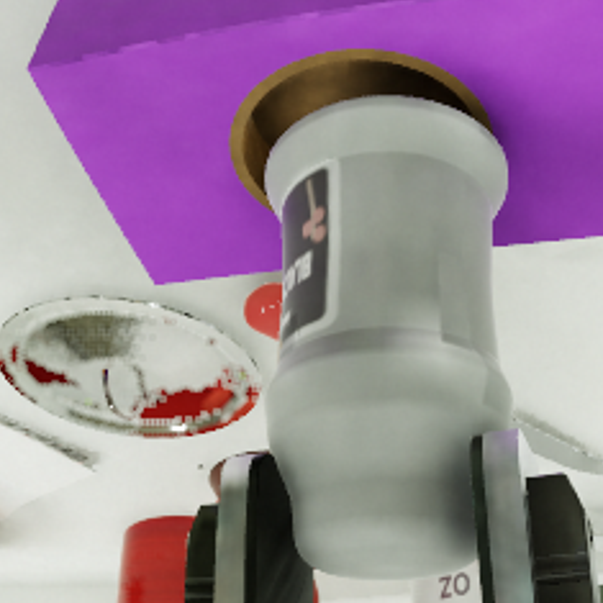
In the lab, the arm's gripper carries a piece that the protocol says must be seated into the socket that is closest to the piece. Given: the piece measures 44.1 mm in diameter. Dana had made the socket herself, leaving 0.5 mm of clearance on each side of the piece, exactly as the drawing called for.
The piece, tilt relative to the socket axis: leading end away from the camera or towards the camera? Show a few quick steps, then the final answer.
If it were straight, the piece would be seen about 46° from end-on
It's seen about 52° from end-on
Its back end leans 52 - 46 = 6° away from the camera, so its leading end points towards the camera
Answer: Towards
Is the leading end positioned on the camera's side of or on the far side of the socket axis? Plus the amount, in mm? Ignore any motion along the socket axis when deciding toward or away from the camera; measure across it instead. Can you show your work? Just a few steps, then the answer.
Leading end at (386, 175), socket at (361, 152)
Gap along the axis ≈ 6.6 mm
Pushed straight in, it lands at (386, 150)
Its miss has a component of 2.3 px towards the camera
Scale that way ≈ 3.75 px/mm
Offset = 2.3 / 3.75 = 0.6 mm
Answer: Camera's side, 0.6 mm
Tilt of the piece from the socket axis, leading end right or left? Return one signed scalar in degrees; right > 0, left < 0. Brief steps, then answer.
Leading end at (386, 175)
50 mm back along its center line: (389, 433)
If it were straight, that would be at (391, 421)
The difference has a component of 1.6 px left
At about 6.61 px/mm, that's 1.6 / 6.61 = 0.2 mm
Its back end leans asin(0.2 / 50) = 0° that way
Answer: 0
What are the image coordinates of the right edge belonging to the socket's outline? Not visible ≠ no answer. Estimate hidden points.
(480, 153)
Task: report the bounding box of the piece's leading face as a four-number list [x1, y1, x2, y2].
[266, 92, 507, 242]
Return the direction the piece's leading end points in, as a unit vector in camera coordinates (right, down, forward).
[-0.03, -0.88, 0.48]
